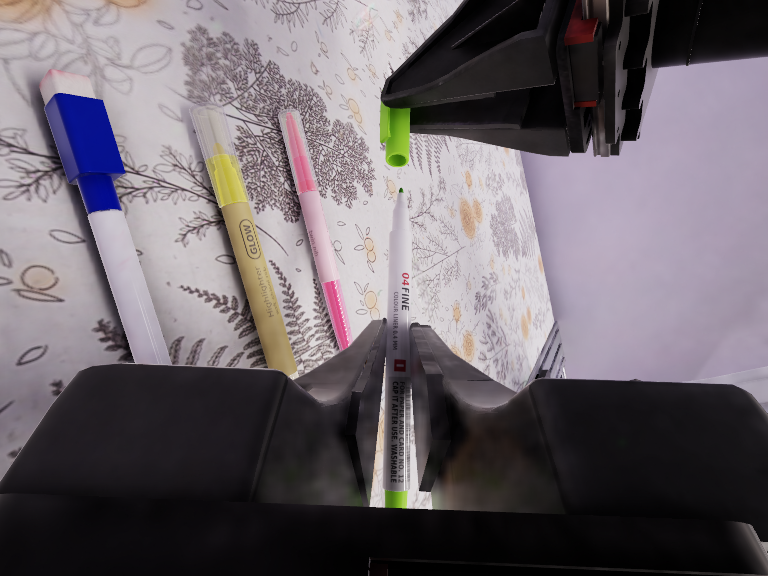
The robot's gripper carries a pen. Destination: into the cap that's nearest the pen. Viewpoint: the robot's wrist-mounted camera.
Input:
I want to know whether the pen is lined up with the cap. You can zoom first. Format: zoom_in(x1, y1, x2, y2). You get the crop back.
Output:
zoom_in(340, 130, 460, 250)
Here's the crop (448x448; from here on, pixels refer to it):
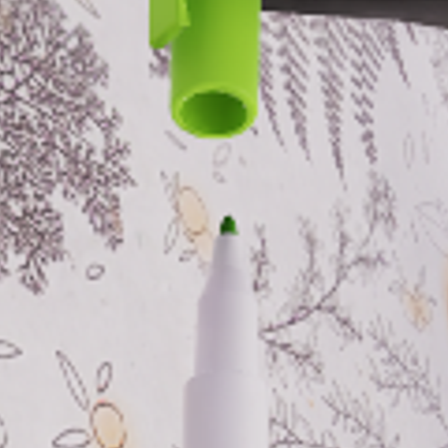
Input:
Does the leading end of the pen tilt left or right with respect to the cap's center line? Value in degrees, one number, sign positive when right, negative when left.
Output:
0
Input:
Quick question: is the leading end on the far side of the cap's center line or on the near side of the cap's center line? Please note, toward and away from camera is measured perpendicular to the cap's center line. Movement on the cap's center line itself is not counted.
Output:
Far side
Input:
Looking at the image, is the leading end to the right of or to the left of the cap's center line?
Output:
Right
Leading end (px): [228, 215]
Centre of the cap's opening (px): [213, 112]
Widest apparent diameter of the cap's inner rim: 67 px
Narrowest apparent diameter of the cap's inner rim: 42 px
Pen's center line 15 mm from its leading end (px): [226, 323]
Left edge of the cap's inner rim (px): [179, 112]
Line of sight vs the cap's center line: 54°
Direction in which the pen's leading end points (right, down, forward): [0.03, -0.96, 0.28]
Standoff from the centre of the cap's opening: 12.2 mm
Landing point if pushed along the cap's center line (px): [230, 131]
